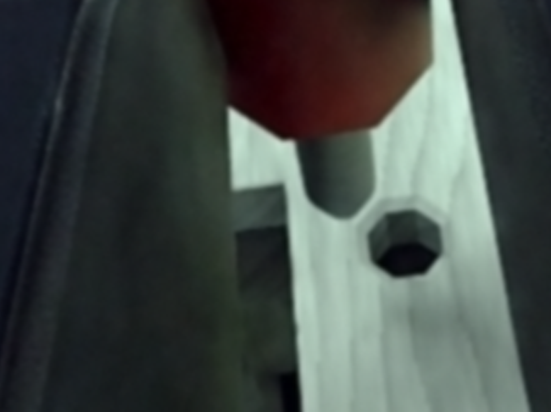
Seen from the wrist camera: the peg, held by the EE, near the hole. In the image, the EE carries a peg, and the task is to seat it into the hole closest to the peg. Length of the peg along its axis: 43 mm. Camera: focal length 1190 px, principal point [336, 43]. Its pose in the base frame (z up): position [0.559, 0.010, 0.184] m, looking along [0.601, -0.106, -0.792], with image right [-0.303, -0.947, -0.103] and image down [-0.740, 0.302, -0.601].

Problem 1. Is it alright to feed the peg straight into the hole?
No. Move the peg 4.9 mm right and 4.0 mm away from the camera. Then push it straight in.
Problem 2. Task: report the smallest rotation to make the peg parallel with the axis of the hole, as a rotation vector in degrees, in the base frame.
[-1, 2, 0]
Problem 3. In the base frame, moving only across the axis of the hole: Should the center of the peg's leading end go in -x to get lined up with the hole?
No
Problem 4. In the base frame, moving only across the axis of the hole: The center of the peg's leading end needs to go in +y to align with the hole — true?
No
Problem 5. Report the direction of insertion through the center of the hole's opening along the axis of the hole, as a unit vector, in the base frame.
[0.00, 0.00, -1.00]
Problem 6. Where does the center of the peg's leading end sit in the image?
[343, 205]
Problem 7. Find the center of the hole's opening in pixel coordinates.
[404, 238]
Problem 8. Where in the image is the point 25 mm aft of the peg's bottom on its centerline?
[314, 27]
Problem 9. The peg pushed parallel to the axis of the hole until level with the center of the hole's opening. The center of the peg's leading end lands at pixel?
[359, 283]
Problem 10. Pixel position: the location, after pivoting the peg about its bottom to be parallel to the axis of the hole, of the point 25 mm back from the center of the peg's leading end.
[307, 21]
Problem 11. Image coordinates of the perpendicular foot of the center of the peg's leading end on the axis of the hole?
[394, 156]
